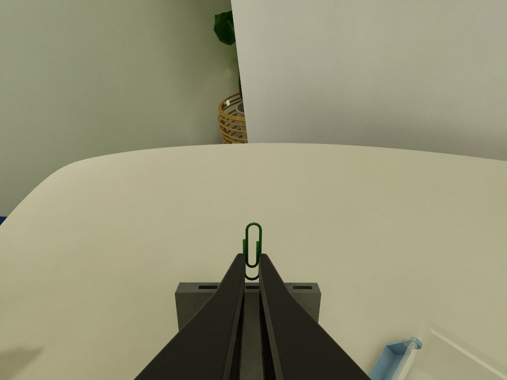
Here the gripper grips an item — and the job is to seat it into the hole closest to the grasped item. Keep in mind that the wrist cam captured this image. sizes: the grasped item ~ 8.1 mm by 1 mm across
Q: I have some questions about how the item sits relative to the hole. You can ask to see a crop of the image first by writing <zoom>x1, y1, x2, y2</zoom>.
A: <zoom>200, 220, 310, 330</zoom>
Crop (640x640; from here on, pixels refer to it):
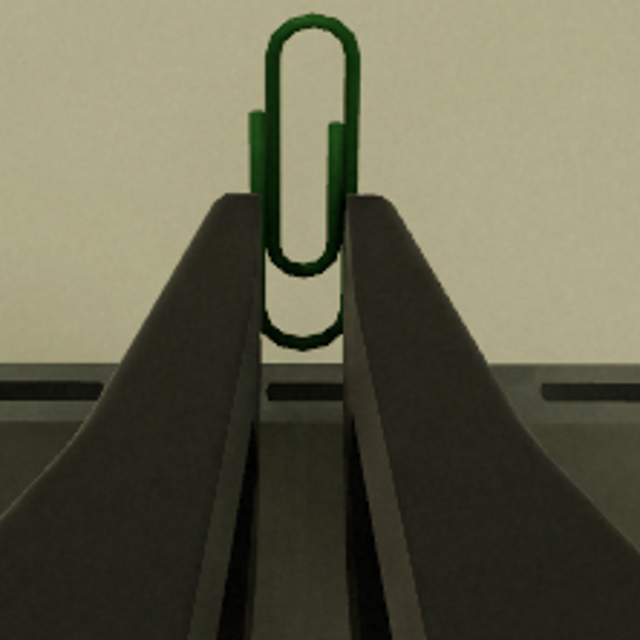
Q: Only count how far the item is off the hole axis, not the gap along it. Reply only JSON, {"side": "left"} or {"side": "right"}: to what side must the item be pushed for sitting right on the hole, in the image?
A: {"side": "right"}
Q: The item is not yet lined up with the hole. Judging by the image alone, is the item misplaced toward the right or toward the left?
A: Toward the left
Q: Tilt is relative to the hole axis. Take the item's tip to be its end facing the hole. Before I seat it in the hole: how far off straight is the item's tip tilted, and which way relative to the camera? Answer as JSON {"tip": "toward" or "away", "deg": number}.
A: {"tip": "away", "deg": 2.2}
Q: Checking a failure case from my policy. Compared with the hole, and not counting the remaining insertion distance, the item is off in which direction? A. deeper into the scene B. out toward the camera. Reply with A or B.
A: B
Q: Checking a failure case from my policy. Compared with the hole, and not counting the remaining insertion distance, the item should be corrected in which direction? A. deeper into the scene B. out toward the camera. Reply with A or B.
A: A
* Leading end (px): [302, 350]
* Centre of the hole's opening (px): [322, 391]
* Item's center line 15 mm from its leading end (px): [303, 185]
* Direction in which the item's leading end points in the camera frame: [-0.01, 0.94, 0.34]
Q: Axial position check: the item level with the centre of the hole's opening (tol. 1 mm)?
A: No
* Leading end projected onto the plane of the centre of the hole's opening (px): [302, 428]
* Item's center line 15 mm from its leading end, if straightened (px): [304, 181]
